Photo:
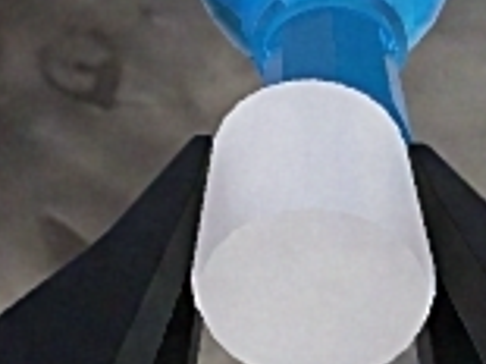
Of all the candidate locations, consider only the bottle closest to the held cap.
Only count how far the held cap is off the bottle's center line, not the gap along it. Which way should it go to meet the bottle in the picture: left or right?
Right
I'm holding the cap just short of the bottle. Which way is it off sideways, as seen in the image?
Left.
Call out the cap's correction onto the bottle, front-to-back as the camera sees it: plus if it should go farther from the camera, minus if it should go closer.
+3.2 mm
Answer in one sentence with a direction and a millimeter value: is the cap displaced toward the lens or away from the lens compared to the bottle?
It is displaced 3.2 mm toward the lens.
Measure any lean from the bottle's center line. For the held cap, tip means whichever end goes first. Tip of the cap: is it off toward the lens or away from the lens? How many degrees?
Away from the lens, 6°
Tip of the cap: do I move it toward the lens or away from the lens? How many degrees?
Toward the lens, 6°
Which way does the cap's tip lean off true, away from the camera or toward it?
Away
